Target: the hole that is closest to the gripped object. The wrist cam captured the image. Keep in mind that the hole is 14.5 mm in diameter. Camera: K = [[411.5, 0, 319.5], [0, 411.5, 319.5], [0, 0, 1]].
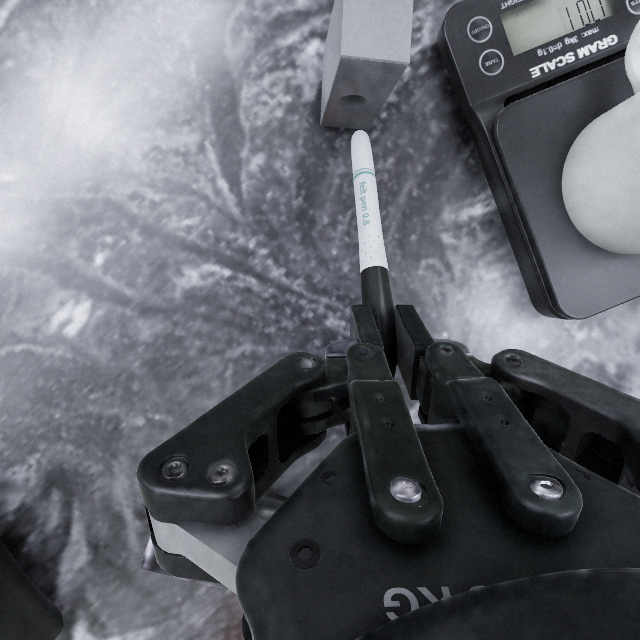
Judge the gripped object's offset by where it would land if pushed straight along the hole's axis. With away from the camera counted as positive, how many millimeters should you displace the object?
-3.9 mm
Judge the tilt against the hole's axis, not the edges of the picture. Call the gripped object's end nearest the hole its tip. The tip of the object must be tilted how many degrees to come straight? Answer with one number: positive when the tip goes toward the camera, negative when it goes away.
+30°
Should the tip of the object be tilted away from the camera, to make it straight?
No
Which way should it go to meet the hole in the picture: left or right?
Left
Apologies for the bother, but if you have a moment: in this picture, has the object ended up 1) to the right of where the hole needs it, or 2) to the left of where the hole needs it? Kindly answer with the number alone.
1
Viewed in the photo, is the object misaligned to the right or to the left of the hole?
Right
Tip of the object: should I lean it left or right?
Right.
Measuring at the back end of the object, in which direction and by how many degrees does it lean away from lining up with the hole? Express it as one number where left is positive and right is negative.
-6°
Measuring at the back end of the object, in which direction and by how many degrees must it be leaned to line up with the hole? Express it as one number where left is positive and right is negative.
+6°
